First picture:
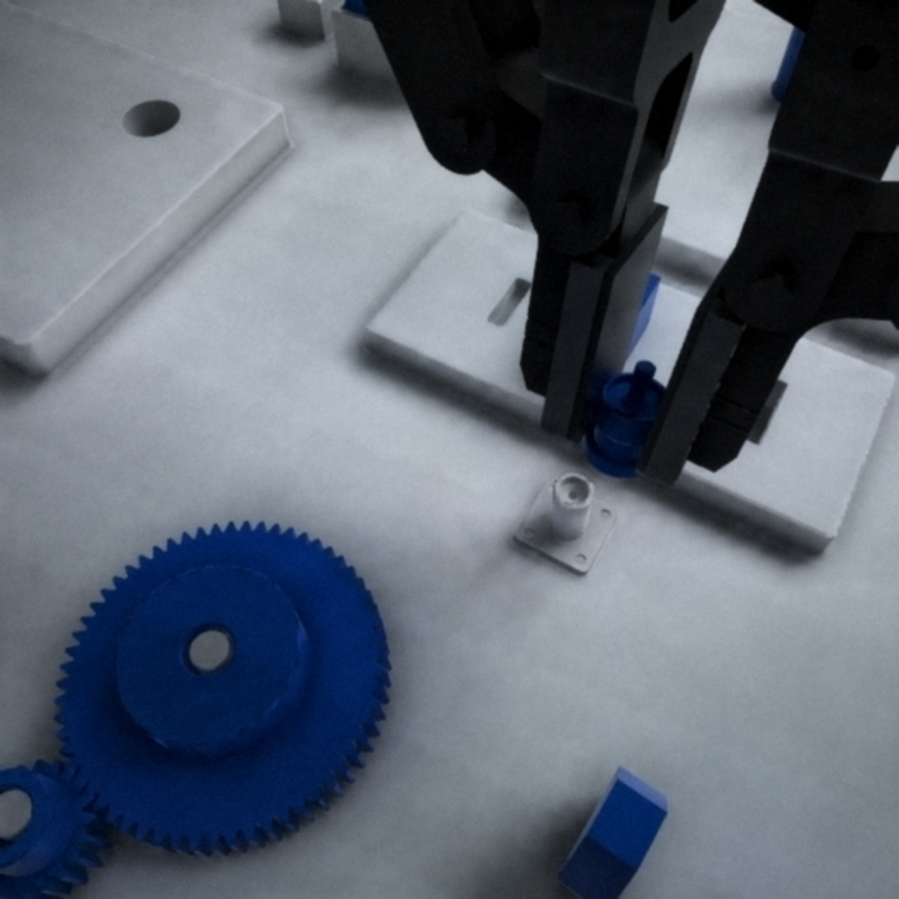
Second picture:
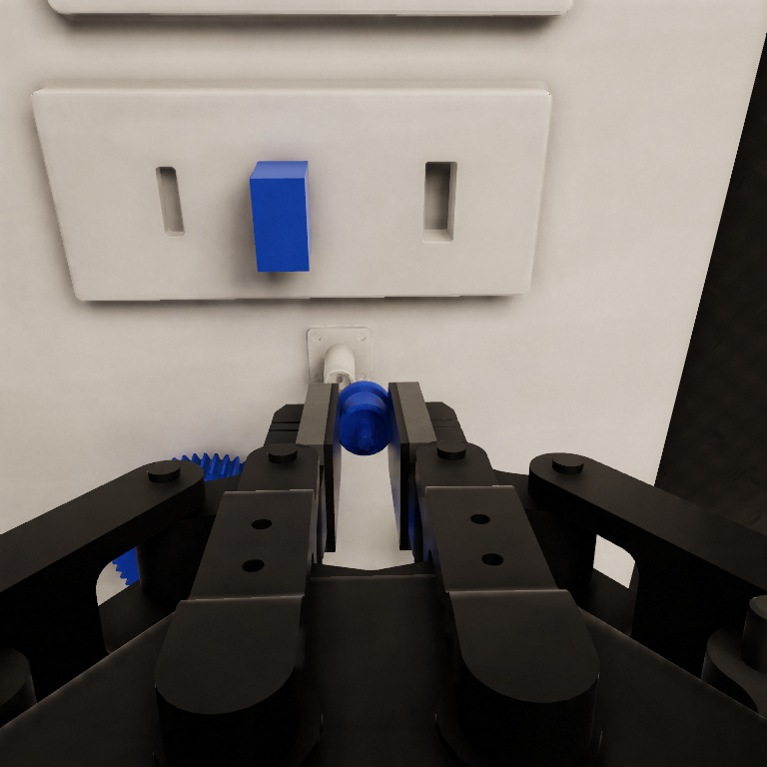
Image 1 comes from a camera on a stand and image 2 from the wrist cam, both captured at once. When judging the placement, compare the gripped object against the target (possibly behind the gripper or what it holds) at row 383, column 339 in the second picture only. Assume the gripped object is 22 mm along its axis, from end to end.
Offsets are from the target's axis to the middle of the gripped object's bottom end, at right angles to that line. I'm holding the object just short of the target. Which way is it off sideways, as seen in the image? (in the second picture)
Right.
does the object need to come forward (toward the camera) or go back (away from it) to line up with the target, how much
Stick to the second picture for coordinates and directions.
back, 2.6 mm
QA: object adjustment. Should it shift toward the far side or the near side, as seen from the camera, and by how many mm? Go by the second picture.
Far side, 2.6 mm
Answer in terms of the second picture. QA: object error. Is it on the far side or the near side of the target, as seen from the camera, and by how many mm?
Near side, 2.6 mm
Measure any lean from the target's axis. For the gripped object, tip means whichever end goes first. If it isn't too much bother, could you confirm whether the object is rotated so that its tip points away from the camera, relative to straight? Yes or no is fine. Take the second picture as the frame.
Yes
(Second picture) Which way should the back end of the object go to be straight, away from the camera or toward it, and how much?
Away from the camera, 10 degrees.
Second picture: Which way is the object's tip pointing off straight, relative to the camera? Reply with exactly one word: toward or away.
away
